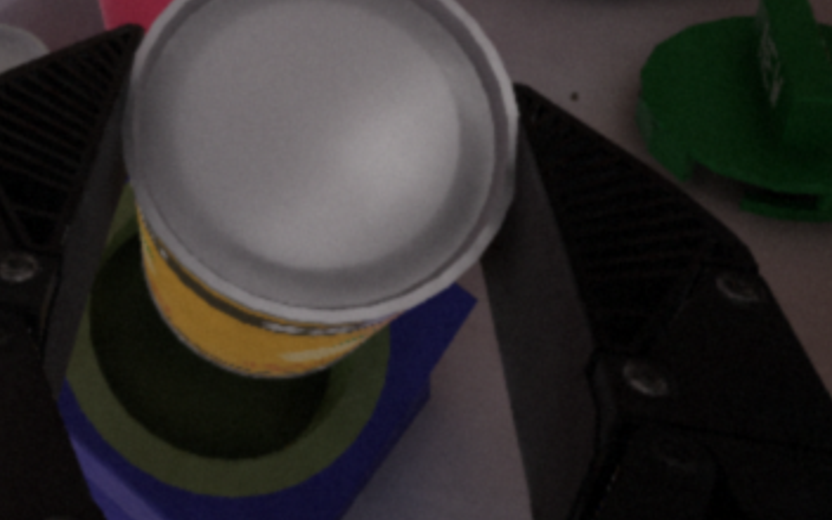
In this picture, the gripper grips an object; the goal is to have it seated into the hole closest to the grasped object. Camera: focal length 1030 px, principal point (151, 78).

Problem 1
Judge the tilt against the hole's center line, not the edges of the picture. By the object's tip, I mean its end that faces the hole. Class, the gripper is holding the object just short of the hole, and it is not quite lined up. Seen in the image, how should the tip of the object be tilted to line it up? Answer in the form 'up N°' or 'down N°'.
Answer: down 6°
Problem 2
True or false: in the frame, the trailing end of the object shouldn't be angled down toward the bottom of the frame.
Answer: True
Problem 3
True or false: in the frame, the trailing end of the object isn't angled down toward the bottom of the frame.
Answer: False
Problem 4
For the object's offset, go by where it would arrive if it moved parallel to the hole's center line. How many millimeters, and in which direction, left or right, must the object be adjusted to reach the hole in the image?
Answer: 10 mm, left
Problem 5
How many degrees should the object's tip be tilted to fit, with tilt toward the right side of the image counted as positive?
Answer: -9°
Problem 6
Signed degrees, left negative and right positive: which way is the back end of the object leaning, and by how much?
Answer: -9°
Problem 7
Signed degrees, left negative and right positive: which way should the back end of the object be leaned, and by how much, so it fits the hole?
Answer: +9°
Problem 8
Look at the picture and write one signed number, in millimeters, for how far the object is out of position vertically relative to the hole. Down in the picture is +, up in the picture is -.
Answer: -15 mm
